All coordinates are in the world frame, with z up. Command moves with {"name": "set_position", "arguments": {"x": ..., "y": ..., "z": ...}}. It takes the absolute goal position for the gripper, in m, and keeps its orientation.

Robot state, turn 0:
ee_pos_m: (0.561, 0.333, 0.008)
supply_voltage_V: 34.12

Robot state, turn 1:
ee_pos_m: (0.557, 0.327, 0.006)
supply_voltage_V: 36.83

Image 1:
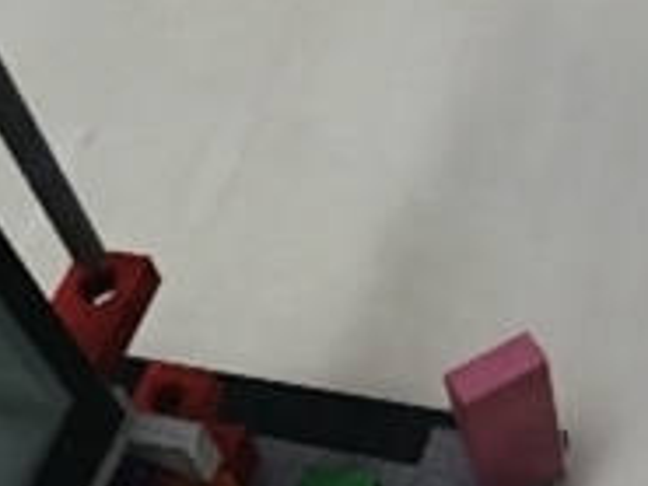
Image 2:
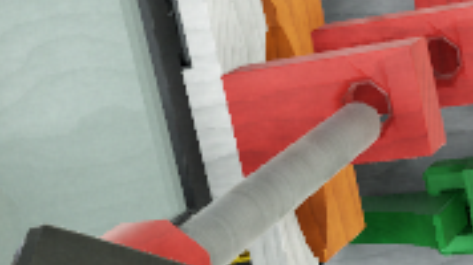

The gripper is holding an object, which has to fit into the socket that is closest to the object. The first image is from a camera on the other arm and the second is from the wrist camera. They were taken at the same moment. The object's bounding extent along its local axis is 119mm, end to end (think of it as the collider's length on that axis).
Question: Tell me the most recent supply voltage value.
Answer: 36.83 V

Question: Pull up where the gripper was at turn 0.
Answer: (0.561, 0.333, 0.008)
